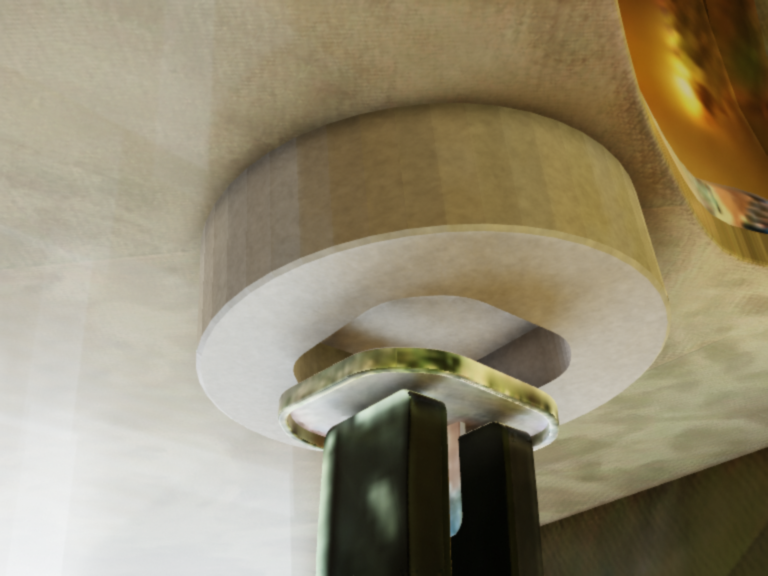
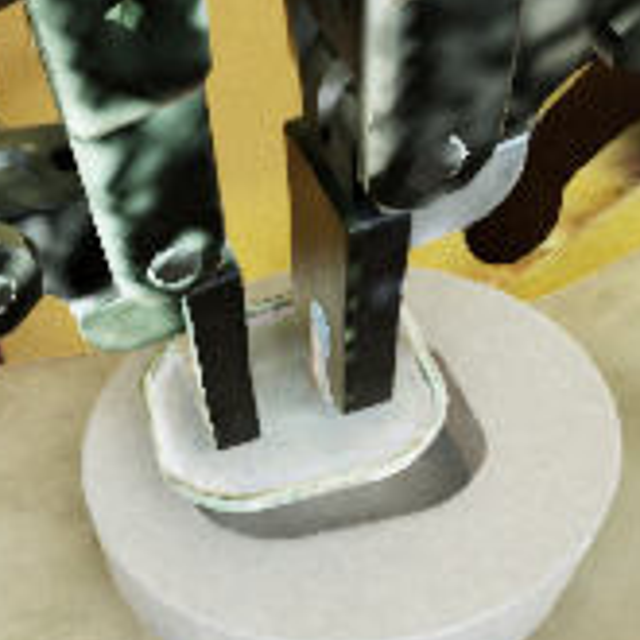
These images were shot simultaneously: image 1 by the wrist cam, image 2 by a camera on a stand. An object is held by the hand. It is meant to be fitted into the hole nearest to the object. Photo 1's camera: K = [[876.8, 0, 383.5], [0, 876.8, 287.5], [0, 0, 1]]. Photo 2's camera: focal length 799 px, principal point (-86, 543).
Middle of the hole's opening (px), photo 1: (434, 368)
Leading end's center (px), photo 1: (419, 408)
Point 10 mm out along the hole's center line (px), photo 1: (441, 423)
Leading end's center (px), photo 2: (280, 401)
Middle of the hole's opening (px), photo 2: (316, 430)
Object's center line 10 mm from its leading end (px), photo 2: (277, 362)
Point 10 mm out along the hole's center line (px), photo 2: (318, 390)
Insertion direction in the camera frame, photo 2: [0.37, 0.51, 0.78]
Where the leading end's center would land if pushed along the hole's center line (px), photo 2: (281, 435)
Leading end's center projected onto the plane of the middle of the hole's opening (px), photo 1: (413, 358)
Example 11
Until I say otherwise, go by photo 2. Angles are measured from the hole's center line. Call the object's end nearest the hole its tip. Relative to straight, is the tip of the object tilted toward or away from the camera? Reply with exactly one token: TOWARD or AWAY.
AWAY
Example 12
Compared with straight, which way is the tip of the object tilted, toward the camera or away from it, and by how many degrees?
Away from the camera, 5.4°
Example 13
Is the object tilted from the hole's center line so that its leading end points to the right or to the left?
Right
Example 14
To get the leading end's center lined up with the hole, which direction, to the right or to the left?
Right
